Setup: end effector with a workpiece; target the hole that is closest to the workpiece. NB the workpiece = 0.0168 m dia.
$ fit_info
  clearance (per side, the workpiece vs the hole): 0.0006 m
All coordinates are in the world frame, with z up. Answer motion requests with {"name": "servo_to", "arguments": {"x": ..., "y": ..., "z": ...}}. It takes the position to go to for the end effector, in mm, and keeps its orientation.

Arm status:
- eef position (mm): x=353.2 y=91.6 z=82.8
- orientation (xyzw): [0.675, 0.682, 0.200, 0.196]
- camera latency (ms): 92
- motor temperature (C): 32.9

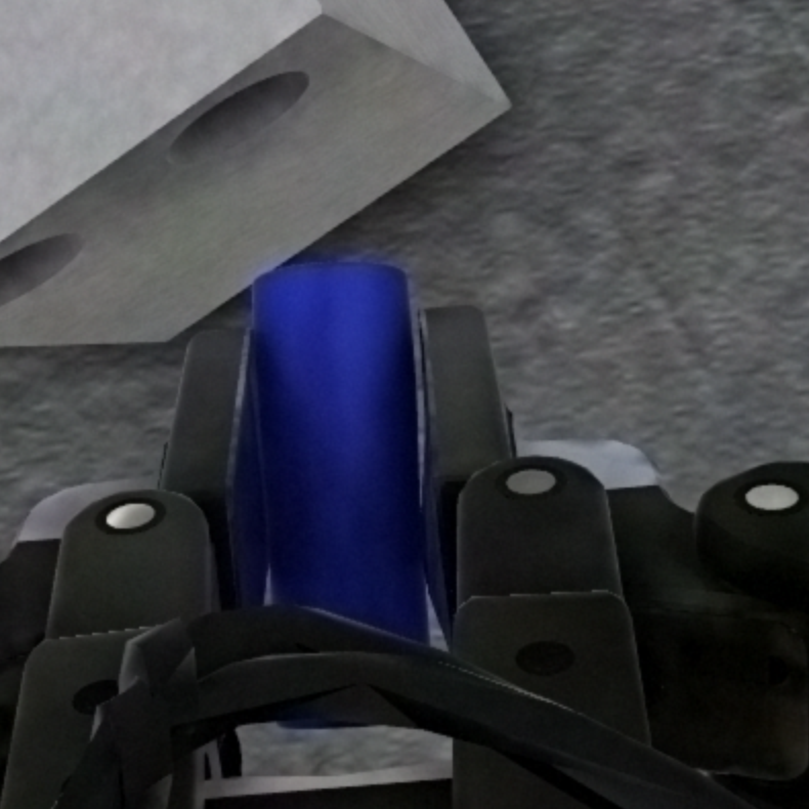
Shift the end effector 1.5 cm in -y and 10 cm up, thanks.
{"name": "servo_to", "arguments": {"x": 353.2, "y": 76.6, "z": 182.8}}

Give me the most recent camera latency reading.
92 ms
